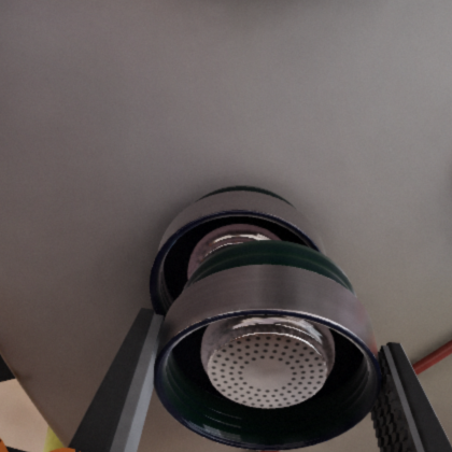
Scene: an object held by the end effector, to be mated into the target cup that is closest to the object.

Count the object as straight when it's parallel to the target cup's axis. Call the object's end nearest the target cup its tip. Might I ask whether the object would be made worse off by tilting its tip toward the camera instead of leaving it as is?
Yes

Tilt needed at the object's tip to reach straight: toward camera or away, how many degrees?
Away, 11°

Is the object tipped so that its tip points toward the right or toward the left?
Its tip points toward the right.

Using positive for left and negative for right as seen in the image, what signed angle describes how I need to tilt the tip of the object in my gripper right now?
2°

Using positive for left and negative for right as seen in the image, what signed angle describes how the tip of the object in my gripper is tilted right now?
-2°

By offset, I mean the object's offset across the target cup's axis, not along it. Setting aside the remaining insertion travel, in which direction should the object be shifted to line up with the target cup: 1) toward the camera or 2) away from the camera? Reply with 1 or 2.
2

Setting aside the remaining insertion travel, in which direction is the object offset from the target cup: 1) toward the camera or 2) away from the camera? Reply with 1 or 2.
1

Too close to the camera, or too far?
Too close.

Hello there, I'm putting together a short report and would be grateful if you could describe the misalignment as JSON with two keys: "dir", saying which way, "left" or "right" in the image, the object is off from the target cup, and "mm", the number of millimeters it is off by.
{"dir": "right", "mm": 10.3}
